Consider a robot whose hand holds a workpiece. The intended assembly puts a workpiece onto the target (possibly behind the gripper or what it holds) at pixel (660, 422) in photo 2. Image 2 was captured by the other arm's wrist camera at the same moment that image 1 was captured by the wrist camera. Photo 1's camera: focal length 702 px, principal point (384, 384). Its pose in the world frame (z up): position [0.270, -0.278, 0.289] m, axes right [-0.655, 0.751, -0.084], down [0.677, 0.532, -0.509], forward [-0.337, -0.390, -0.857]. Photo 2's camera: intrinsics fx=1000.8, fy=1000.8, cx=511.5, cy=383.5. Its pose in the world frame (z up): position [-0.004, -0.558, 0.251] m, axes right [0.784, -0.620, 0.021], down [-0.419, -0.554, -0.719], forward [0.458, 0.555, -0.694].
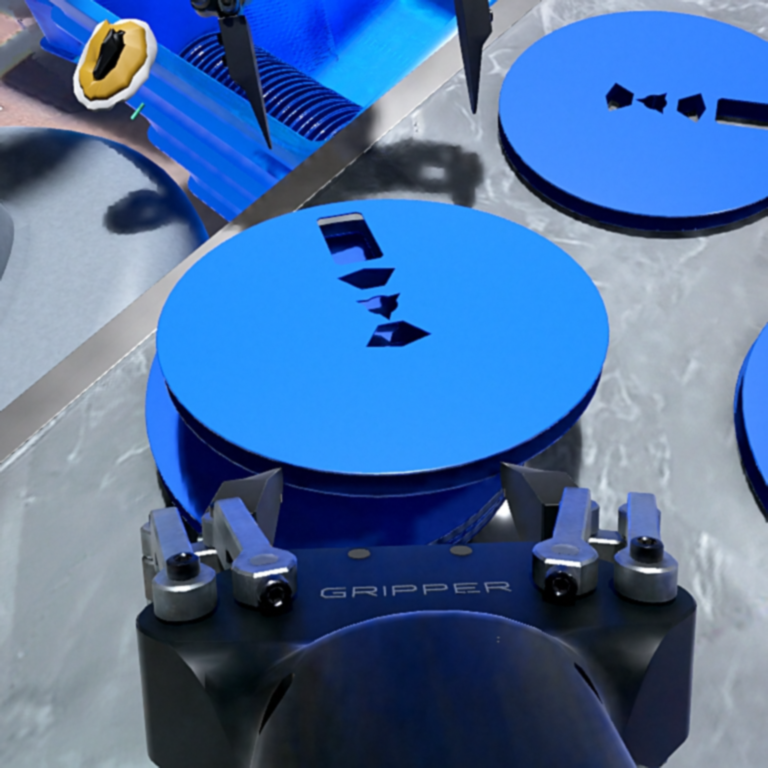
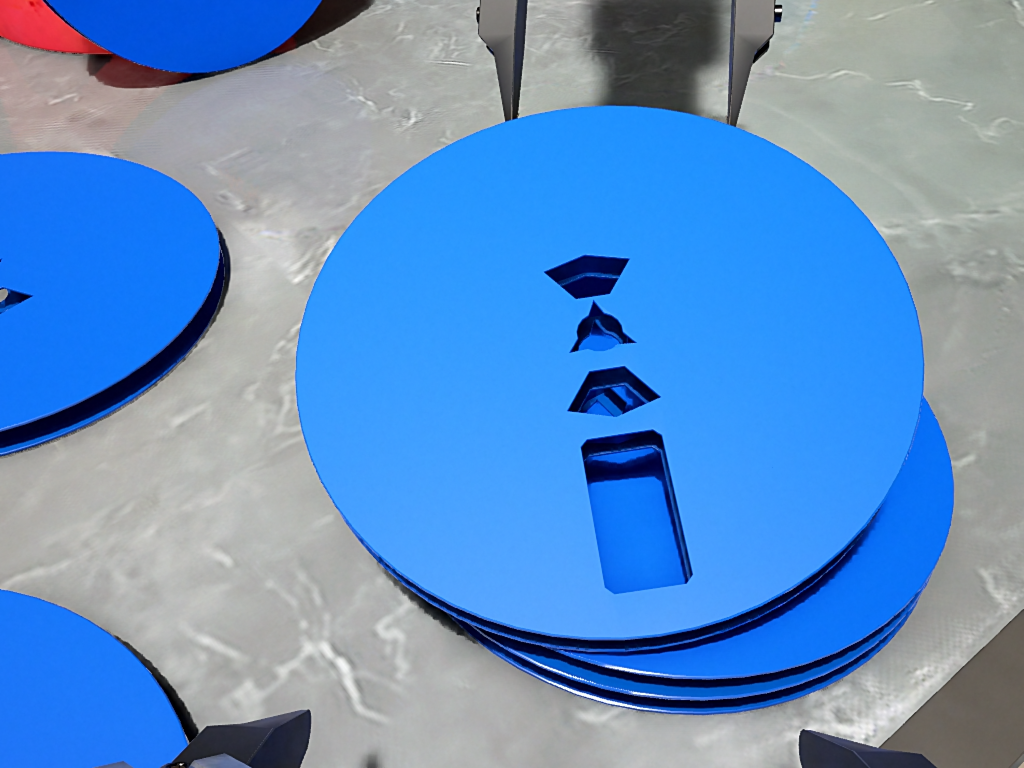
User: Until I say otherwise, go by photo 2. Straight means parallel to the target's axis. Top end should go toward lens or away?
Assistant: away

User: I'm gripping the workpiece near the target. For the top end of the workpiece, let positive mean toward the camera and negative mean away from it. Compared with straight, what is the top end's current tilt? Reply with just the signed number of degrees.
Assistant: 17

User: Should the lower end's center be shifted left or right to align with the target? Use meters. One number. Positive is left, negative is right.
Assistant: -0.0211

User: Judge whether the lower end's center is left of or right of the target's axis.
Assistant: left

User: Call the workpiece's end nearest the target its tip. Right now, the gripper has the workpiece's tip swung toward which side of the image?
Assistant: Right

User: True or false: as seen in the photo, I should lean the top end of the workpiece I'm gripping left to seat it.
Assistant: False
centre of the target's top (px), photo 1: (340, 369)
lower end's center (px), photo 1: (382, 327)
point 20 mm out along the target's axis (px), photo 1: (334, 345)
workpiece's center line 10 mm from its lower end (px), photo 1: (381, 307)
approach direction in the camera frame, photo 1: [0.08, 0.51, 0.86]
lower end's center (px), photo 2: (600, 352)
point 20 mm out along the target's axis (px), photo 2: (668, 376)
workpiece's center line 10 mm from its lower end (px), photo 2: (599, 334)
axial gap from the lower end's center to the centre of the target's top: 0.0278 m
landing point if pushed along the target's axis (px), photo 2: (593, 417)
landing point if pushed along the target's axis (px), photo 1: (387, 363)
